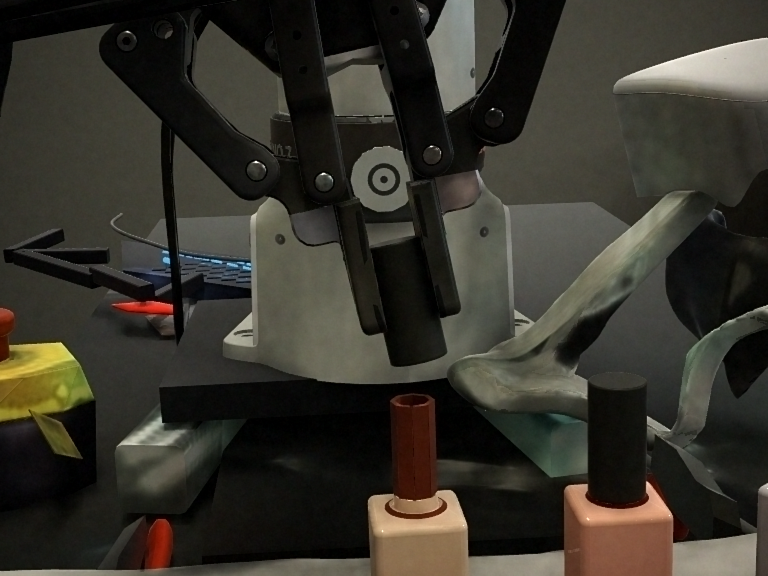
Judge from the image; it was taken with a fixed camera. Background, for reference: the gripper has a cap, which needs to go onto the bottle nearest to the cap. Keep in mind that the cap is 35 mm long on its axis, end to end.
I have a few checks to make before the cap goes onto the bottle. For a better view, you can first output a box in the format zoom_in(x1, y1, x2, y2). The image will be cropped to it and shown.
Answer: zoom_in(320, 170, 600, 450)
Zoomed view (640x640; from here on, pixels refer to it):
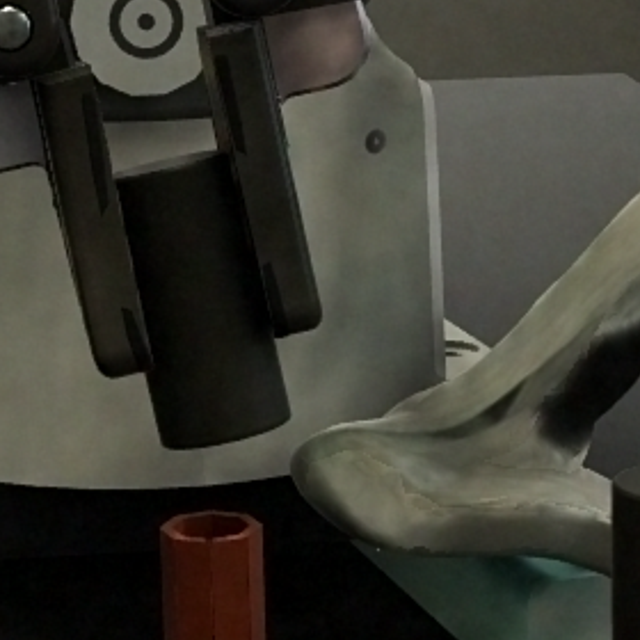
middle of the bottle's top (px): (210,526)
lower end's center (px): (226,431)
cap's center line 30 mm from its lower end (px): (173,200)
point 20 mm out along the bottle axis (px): (205,371)
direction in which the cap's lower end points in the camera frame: [0.22, 0.97, 0.11]
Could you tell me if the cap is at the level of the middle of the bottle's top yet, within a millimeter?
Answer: no
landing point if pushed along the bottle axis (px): (229,514)
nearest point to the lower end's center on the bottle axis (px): (207,442)
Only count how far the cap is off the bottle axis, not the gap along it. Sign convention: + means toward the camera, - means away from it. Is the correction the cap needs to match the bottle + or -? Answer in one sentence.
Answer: The correction is +.
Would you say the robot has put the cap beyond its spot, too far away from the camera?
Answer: Yes
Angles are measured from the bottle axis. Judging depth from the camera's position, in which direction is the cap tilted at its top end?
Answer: Away from the camera's position
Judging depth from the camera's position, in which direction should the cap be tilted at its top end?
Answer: Toward the camera's position
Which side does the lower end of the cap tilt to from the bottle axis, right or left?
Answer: right
